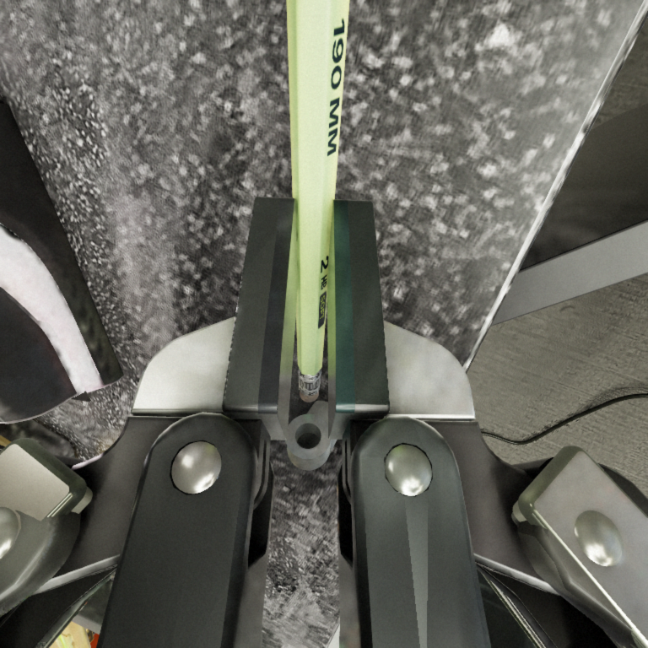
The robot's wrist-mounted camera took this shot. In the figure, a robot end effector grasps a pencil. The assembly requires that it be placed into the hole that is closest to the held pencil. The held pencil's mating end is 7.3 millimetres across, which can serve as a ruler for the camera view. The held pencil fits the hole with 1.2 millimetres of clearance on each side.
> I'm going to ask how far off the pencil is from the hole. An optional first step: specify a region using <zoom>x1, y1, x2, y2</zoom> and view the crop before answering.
<zoom>210, 350, 350, 490</zoom>
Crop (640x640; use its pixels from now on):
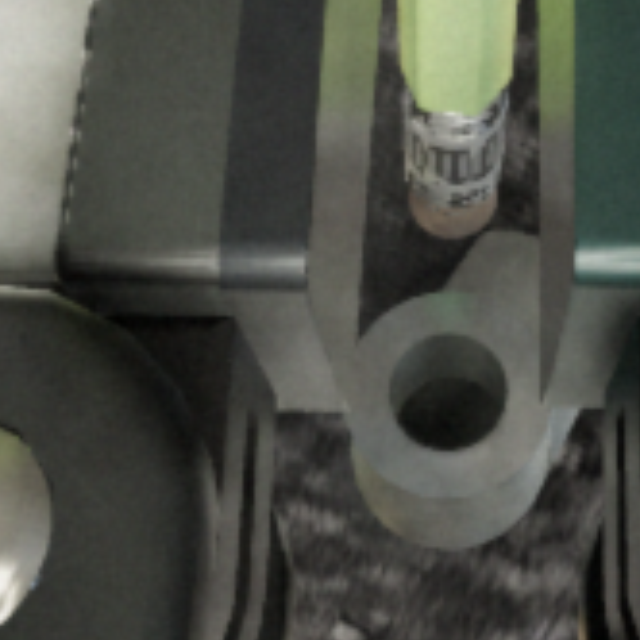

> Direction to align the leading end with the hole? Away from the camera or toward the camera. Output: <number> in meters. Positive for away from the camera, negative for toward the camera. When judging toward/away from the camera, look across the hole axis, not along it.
-0.0094

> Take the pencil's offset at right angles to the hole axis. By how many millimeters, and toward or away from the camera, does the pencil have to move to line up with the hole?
9.4 mm toward the camera.

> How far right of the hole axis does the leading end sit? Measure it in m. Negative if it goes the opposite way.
0.0009

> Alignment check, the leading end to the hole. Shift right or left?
left

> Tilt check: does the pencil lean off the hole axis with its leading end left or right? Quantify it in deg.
left, 1°

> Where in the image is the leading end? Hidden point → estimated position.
[452, 200]

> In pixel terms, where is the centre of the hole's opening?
[448, 390]

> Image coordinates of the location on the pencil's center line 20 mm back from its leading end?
[455, 65]

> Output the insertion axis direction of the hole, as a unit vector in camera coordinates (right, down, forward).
[-0.02, 0.60, 0.80]

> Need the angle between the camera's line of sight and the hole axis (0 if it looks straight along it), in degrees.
19°

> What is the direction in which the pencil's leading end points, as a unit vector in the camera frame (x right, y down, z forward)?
[-0.04, 0.62, 0.78]

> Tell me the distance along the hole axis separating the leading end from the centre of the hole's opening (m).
0.0155 m

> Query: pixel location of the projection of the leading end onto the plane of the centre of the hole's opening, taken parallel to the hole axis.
[455, 281]

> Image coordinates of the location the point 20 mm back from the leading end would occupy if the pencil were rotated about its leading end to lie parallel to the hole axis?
[449, 70]

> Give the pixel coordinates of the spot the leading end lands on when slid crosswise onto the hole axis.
[445, 318]
